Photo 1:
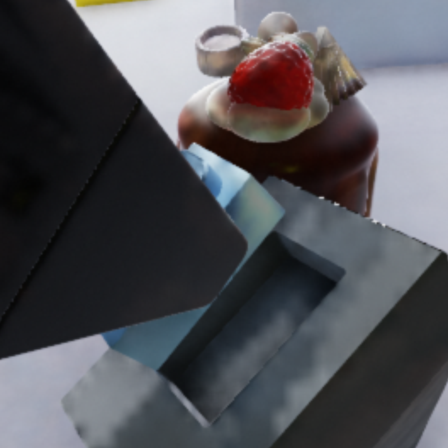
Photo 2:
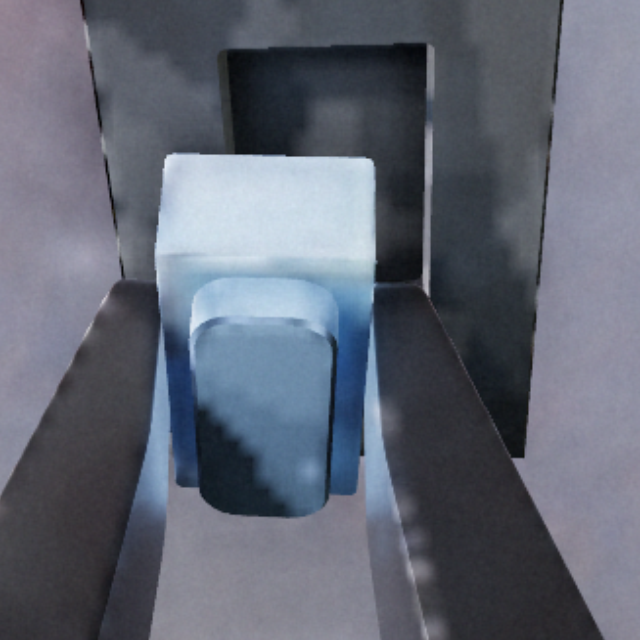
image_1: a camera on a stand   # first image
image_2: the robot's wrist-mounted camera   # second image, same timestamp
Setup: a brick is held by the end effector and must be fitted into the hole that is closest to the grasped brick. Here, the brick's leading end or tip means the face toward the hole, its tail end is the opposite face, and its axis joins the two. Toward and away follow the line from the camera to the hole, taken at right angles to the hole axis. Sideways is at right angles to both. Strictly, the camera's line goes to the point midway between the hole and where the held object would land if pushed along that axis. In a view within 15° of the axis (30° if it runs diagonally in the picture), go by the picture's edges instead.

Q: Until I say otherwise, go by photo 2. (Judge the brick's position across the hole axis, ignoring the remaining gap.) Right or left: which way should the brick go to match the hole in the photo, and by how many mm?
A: Right, 5 mm

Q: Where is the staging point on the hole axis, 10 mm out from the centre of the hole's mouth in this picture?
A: [329, 275]

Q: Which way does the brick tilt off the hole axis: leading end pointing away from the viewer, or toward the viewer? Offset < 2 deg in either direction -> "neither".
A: toward

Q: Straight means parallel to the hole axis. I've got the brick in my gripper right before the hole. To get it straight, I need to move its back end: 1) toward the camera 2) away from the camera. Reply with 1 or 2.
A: 1

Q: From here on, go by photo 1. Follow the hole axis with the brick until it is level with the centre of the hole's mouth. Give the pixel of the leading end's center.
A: [227, 304]

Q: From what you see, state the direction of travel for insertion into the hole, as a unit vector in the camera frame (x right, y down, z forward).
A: [0.50, 0.54, 0.68]

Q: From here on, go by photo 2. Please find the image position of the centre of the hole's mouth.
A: [329, 203]

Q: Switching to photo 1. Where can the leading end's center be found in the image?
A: [194, 268]

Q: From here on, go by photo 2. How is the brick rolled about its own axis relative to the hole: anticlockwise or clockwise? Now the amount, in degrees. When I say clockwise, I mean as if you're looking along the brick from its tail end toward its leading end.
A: clockwise, 3.2 deg

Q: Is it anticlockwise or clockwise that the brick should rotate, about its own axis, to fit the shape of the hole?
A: anticlockwise

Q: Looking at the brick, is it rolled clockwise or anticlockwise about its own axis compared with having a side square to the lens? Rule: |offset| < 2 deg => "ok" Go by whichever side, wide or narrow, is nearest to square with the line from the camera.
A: ok

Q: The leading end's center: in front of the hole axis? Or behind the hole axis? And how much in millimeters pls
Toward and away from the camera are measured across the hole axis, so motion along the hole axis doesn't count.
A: 0 mm

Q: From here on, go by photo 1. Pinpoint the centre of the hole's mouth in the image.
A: [242, 320]

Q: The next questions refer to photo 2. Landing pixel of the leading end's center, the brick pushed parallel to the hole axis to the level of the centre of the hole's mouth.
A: [273, 199]

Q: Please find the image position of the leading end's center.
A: [268, 287]

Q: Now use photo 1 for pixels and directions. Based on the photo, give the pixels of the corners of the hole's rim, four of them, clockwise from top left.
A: [273, 229], [348, 271], [206, 430], [149, 364]

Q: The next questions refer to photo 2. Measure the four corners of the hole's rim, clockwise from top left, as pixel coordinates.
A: [216, 49], [434, 42], [428, 337], [241, 338]

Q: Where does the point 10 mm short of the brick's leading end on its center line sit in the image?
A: [265, 384]

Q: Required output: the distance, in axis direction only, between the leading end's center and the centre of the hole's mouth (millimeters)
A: 12 mm
